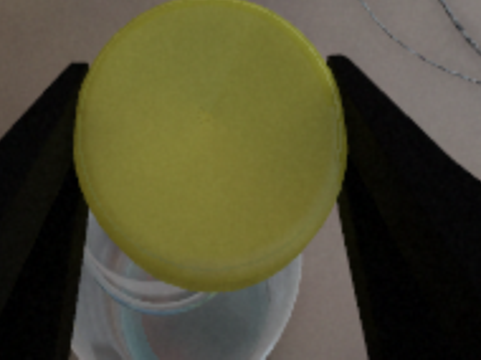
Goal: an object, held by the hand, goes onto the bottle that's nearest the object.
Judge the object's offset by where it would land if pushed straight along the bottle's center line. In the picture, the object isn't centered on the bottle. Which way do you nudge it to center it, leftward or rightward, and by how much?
Leftward, 12.4 mm

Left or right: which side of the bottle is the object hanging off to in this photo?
right

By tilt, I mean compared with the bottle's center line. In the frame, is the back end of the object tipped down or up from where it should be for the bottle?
down

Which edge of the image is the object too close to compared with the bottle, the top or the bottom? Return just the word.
bottom
